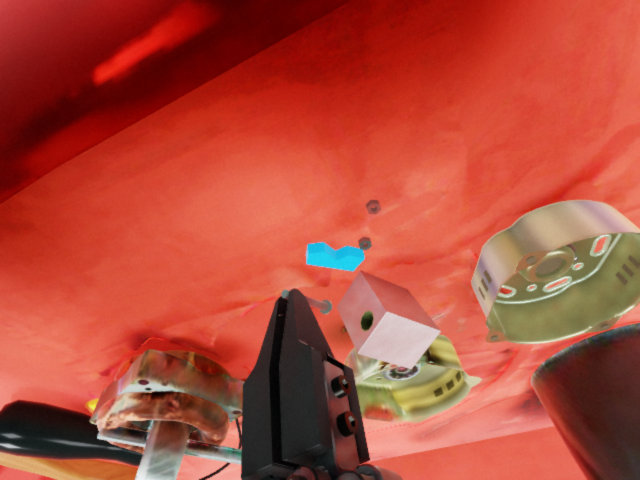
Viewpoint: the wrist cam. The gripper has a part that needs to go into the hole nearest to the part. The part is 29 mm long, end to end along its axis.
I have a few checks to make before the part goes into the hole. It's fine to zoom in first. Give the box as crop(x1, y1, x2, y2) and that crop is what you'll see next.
crop(280, 240, 430, 390)
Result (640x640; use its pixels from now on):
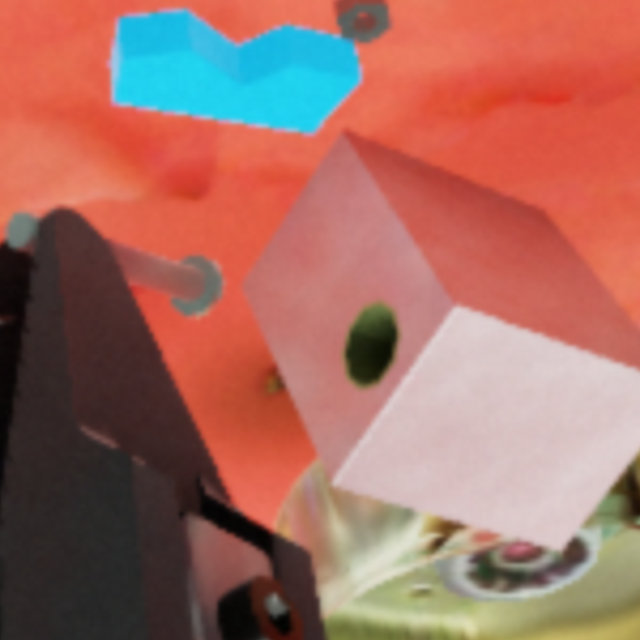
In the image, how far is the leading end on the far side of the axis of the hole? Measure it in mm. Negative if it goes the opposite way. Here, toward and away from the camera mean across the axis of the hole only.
-3.0
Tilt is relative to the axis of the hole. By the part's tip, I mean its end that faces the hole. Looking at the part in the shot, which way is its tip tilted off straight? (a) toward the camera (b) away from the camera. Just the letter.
b
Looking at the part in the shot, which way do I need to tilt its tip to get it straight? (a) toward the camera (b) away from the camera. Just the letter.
a
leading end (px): (206, 289)
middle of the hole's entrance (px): (370, 345)
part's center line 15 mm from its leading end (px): (115, 260)
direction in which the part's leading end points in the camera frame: [0.59, 0.32, 0.74]
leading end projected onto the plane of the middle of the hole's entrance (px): (386, 350)
